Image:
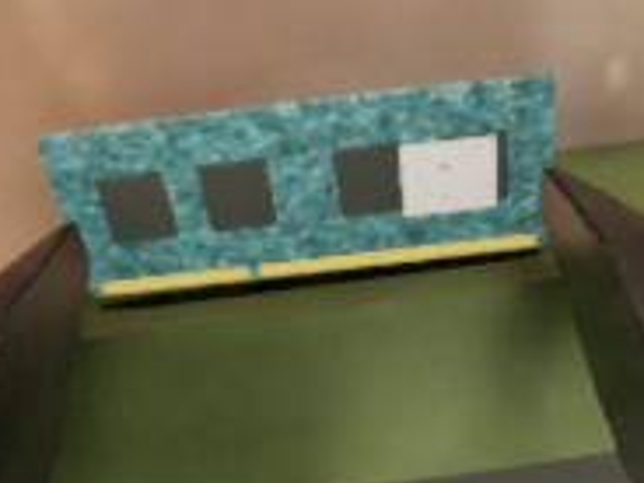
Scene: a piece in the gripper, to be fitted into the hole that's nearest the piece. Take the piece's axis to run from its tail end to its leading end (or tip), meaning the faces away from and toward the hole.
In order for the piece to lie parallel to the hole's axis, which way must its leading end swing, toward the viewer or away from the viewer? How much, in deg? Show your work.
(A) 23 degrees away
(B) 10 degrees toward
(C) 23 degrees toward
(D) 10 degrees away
If it were straight, the piece would be seen about 68° from end-on
It's seen about 45° from end-on
Its tail end leans 68 - 45 = 23° toward the viewer, so its leading end points away from the viewer
So: C

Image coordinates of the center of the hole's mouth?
(325, 278)

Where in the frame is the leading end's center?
(318, 269)

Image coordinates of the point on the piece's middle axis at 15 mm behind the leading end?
(305, 193)

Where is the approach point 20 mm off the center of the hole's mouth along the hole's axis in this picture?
(305, 148)

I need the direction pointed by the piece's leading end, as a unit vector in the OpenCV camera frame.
[0.12, 0.71, 0.69]

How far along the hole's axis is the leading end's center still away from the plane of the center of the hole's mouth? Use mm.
1.7 mm

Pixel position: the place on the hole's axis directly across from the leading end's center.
(323, 268)

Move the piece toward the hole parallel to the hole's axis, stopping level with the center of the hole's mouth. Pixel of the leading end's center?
(320, 280)
